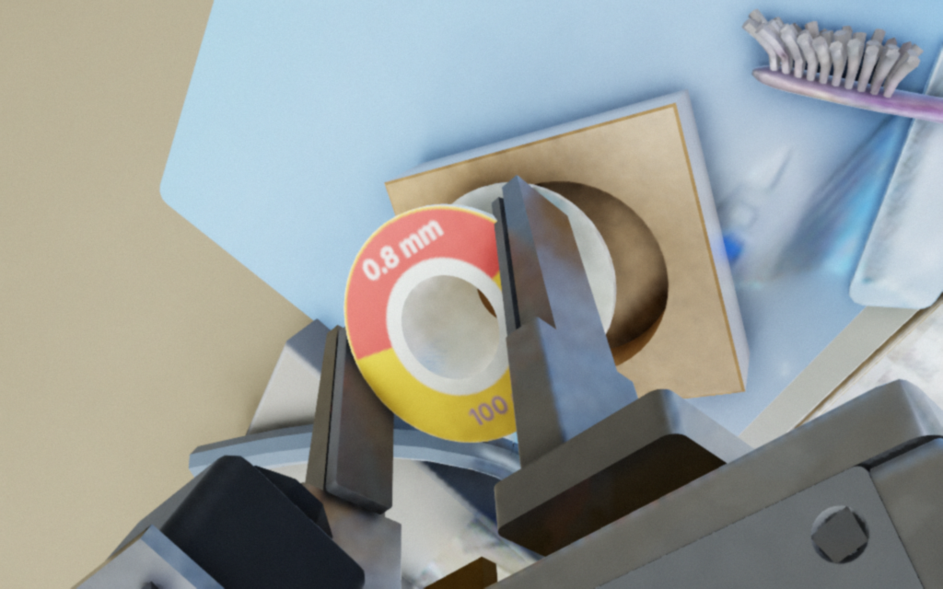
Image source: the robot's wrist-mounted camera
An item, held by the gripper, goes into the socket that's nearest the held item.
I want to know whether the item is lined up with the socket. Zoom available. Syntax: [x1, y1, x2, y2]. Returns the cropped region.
[310, 0, 770, 460]
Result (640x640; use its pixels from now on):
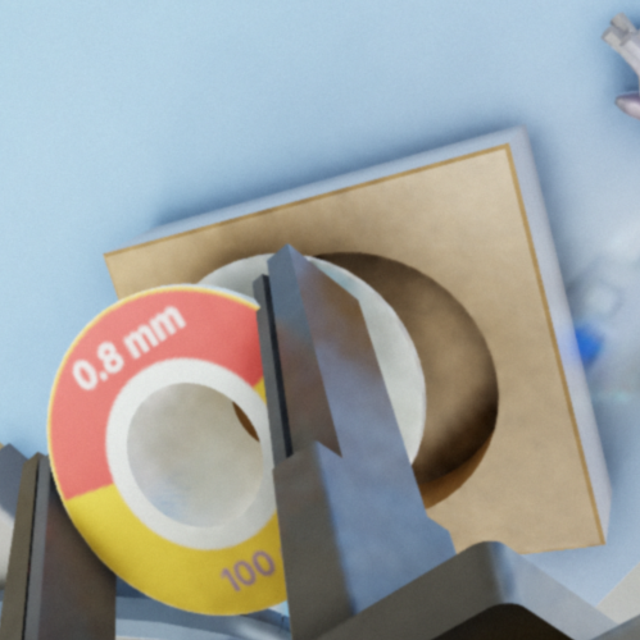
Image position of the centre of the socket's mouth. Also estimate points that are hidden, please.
(352, 392)
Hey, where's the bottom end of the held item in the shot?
(285, 395)
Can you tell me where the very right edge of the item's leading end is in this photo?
(425, 416)
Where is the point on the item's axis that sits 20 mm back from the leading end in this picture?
(241, 424)
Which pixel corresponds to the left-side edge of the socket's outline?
(219, 374)
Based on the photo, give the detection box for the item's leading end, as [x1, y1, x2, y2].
[159, 253, 425, 529]
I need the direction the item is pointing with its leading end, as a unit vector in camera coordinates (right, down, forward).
[0.40, -0.24, 0.88]
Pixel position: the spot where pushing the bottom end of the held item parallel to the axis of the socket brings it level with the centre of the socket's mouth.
(296, 383)
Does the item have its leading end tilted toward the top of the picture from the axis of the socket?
no
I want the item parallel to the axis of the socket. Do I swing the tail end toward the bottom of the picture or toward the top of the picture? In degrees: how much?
6.3 degrees down
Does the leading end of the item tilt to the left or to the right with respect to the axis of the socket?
right
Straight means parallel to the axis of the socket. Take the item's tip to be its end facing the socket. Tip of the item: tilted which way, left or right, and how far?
3.5° to the right
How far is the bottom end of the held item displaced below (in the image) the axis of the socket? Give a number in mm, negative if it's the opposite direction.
0
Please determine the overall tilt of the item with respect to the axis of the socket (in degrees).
7.2
